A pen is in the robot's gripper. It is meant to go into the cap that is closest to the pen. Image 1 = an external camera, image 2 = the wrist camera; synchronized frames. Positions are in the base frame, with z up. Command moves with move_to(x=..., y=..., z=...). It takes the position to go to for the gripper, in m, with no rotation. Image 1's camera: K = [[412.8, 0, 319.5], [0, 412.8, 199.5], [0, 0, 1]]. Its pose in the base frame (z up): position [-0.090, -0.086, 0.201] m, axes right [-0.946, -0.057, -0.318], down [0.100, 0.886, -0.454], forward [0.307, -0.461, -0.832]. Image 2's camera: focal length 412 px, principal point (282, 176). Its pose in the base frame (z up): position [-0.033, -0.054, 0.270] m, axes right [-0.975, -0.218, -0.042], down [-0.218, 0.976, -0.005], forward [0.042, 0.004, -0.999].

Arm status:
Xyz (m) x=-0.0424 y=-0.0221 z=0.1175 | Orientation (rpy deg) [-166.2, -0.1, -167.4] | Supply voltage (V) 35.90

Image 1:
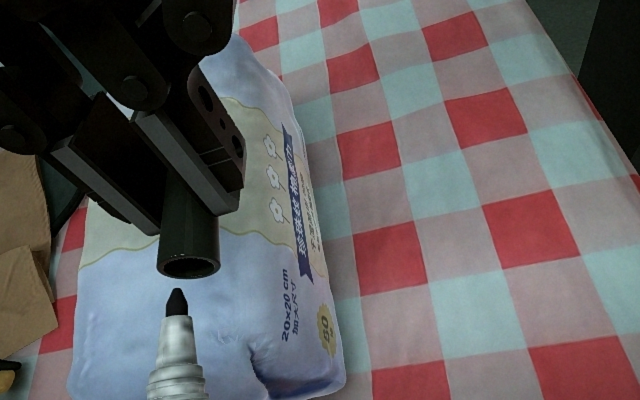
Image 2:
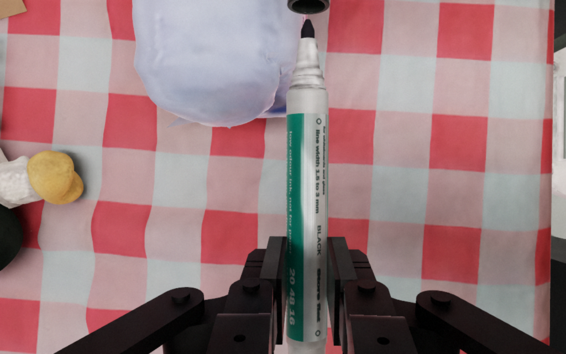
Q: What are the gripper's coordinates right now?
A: x=-0.0424 y=-0.0221 z=0.1175
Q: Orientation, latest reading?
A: [-166.2, -0.1, -167.4]
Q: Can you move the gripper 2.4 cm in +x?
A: move_to(x=-0.0184, y=-0.0221, z=0.1175)
